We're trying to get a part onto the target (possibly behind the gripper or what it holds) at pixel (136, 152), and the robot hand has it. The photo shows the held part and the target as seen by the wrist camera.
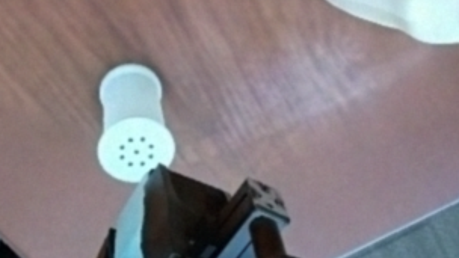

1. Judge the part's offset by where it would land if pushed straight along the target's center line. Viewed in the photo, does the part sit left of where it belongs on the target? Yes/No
No
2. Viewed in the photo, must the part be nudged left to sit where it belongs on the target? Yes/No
Yes
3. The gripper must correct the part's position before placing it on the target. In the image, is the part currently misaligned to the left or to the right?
To the right
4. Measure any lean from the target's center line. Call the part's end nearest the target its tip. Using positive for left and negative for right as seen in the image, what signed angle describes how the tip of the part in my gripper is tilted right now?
-5°
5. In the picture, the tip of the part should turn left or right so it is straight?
left
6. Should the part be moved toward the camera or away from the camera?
toward the camera
